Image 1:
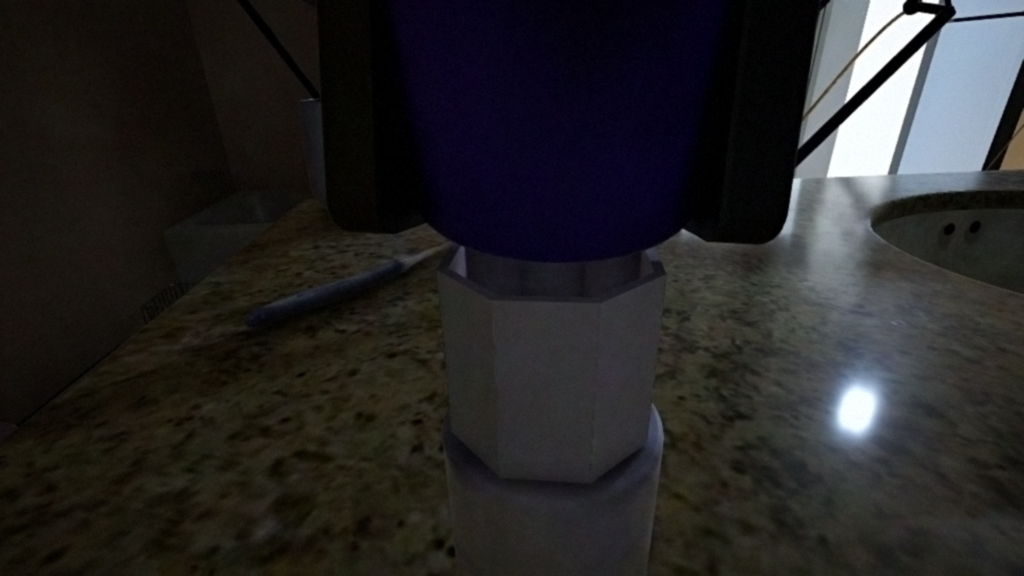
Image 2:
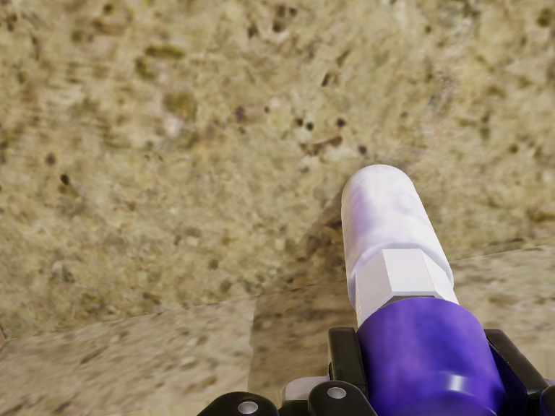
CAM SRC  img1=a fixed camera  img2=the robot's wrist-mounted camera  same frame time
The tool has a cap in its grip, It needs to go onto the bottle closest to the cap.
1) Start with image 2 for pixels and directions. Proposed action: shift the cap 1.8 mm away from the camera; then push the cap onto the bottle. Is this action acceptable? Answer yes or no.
No. Swing the cap's rear end 10° towards the camera, pivoting on its leading end. Then make that move, and slide it straight on.

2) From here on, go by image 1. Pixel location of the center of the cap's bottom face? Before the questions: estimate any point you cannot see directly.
(552, 200)

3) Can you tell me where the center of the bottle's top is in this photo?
(551, 254)

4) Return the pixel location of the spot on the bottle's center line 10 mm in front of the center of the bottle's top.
(552, 182)

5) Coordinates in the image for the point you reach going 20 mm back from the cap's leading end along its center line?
(558, 35)

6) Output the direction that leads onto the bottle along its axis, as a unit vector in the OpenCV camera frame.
[0.02, 0.91, 0.42]

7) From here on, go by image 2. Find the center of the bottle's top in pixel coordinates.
(412, 334)

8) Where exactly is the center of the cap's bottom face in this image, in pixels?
(416, 343)

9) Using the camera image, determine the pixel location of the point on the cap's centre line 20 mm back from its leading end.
(430, 402)

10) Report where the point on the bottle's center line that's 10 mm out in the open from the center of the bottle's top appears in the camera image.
(417, 355)

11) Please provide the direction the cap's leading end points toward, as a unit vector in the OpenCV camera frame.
[0.03, -0.53, 0.85]

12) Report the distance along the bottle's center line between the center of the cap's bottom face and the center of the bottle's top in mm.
7.1 mm

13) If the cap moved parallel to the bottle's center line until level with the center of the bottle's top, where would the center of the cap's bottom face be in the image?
(412, 329)

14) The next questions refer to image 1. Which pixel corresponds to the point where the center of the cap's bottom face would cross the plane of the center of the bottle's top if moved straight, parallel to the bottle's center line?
(552, 249)

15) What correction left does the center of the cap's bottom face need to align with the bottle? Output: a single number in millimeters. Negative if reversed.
+0.1

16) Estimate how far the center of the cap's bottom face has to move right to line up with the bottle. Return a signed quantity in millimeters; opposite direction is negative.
-0.1
